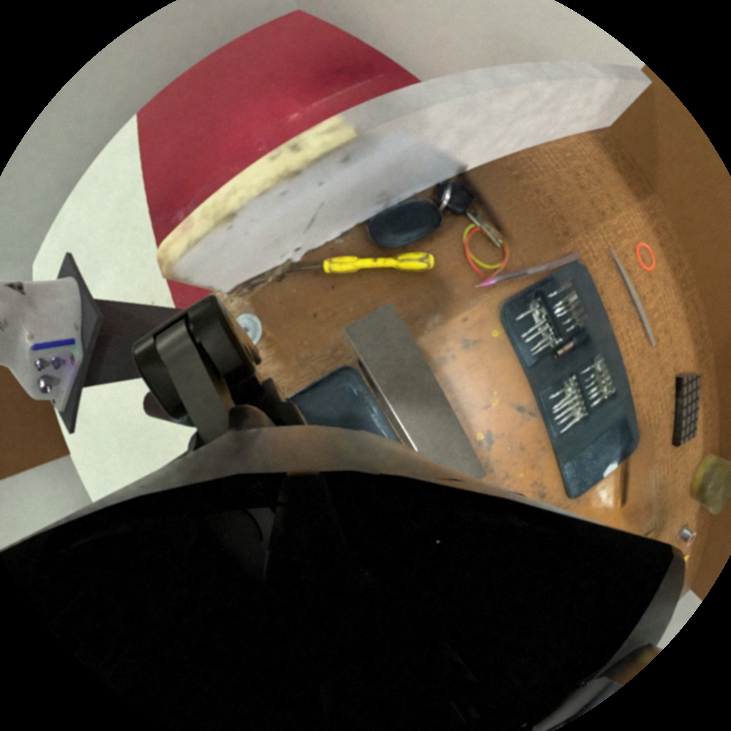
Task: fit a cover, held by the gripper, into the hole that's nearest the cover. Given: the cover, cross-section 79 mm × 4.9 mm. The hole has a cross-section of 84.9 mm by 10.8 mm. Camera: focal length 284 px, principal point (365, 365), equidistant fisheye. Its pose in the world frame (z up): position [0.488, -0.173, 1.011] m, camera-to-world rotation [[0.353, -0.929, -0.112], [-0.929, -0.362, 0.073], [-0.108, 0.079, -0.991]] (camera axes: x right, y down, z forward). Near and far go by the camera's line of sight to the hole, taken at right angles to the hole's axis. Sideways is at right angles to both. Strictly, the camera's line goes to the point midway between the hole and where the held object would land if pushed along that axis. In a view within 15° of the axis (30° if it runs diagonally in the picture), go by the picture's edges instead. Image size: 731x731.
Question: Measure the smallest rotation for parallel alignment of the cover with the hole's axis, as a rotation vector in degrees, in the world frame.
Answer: [0, 0, 0]

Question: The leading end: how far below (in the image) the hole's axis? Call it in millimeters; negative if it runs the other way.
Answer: -4.1

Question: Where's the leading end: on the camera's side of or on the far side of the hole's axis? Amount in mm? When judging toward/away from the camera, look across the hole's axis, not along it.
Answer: Hard to tell from this view: probably between 10.0 mm to the camera's side and 2.0 mm to the far side. I'd look again from closer, or from another side.

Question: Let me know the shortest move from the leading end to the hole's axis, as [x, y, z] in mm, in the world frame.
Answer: [-3.4, -3.2, -1.7]

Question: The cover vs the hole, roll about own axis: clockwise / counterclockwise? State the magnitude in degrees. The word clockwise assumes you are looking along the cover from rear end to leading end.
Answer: 0°
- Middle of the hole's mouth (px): (392, 418)
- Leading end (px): (384, 415)
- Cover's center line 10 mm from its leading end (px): (371, 424)
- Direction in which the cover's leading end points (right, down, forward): [0.83, -0.51, 0.25]
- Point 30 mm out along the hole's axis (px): (351, 446)
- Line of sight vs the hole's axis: 77°
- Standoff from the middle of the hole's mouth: 3.6 mm
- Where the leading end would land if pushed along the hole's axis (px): (389, 412)
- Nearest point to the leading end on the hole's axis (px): (387, 421)
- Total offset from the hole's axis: 5.0 mm
